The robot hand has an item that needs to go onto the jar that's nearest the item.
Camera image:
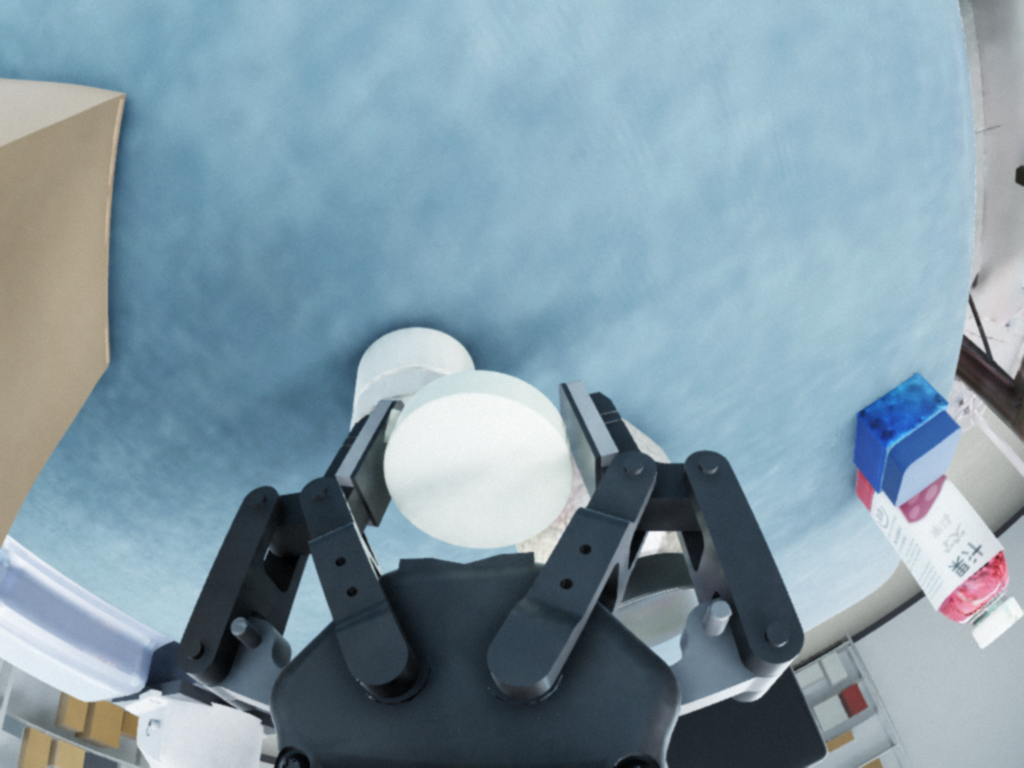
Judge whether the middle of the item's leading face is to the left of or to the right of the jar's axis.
right

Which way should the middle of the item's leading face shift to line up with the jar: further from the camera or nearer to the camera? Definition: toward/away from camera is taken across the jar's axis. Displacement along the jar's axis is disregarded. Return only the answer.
further

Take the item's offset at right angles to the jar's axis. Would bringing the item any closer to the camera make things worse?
Yes

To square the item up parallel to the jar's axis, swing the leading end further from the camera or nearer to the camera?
nearer

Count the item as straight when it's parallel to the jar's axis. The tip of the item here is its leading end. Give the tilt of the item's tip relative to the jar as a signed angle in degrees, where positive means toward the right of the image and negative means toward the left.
+10°
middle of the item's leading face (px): (481, 449)
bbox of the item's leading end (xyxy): [394, 369, 568, 516]
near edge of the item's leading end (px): (480, 369)
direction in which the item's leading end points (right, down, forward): [0.02, -0.42, 0.91]
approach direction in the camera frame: [-0.17, -0.60, 0.78]
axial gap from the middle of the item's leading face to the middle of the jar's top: 25.9 mm
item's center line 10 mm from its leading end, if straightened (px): (485, 473)
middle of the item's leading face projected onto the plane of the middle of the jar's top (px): (472, 397)
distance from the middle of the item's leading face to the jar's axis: 29.7 mm
